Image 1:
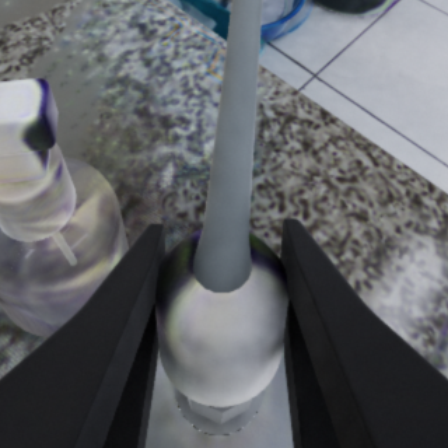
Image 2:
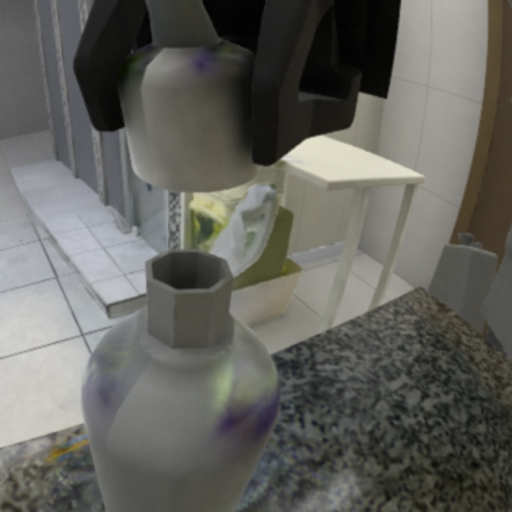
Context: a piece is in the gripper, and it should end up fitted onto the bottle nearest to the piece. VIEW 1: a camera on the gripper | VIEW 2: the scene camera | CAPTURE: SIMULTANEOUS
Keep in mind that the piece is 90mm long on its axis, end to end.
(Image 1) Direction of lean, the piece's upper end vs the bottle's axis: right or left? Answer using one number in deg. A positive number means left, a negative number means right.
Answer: 1
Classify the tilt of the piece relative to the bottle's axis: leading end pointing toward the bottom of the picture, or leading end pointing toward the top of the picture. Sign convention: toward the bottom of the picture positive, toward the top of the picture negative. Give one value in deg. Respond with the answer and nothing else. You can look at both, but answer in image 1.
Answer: 14
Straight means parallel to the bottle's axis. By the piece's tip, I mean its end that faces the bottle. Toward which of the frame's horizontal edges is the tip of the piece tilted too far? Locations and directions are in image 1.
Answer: Toward the bottom edge
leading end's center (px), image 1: [220, 338]
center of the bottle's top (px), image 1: [221, 360]
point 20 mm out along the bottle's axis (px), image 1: [223, 335]
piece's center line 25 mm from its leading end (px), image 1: [222, 259]
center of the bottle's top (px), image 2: [188, 269]
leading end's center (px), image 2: [196, 158]
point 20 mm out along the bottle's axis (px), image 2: [190, 180]
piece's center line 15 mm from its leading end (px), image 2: [191, 84]
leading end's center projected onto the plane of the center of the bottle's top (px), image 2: [193, 266]
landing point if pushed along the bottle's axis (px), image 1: [217, 368]
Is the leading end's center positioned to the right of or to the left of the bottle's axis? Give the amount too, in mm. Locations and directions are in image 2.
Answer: 1.2 mm right
